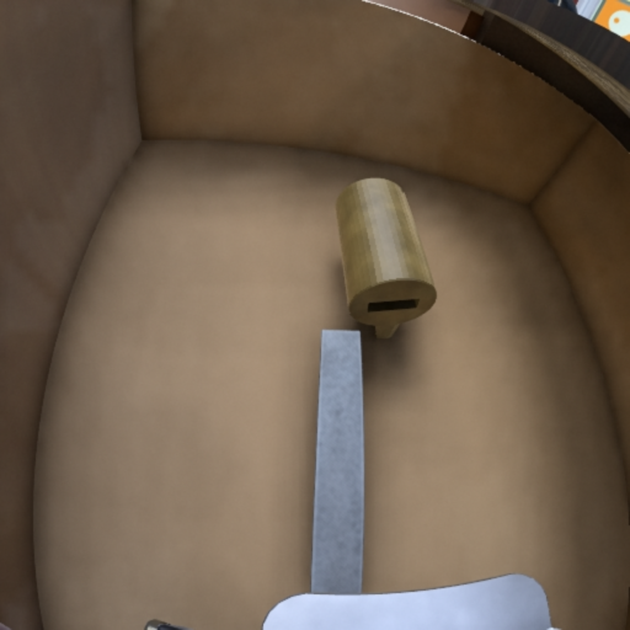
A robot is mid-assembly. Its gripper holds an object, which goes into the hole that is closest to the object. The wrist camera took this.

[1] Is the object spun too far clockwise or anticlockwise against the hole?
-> clockwise
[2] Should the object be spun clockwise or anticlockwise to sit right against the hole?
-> anticlockwise
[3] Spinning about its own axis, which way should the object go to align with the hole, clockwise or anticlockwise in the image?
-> It should go anticlockwise.
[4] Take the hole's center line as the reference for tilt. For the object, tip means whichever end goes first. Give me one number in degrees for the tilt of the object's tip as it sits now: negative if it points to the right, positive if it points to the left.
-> -5°
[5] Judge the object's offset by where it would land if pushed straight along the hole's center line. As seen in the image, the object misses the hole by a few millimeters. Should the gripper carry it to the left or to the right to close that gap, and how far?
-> To the right, 22.4 mm
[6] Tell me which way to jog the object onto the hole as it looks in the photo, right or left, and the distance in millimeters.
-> Right, 22.4 millimeters
